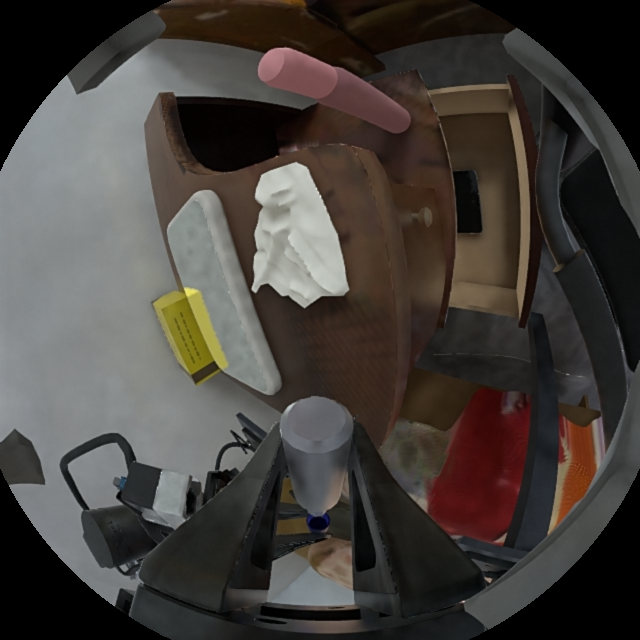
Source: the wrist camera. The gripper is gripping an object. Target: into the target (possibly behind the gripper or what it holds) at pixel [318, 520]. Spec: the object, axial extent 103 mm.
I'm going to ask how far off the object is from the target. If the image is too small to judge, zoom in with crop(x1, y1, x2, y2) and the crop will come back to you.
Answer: crop(260, 470, 360, 570)
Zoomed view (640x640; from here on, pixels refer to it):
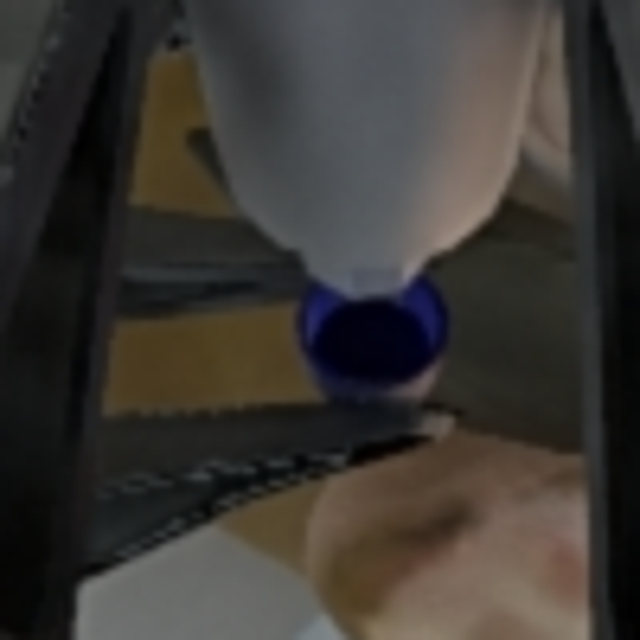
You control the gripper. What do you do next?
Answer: Tilt the object's tail end 3° down in the image, pivoting on its leading end. Move the object 1.0 mm right and 4.4 mm down in the image. Then push it straight in.
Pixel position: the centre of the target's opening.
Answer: [372, 324]
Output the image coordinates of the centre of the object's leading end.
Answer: [364, 241]
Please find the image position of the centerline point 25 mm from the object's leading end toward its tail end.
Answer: [363, 164]
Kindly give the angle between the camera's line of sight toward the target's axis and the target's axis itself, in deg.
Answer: 11°
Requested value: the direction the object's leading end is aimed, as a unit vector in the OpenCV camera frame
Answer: [0.00, 0.88, 0.47]
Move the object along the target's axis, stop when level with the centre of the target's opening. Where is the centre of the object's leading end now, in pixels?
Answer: [364, 291]
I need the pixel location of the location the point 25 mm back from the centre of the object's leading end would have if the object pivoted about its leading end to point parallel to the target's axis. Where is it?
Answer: [365, 178]
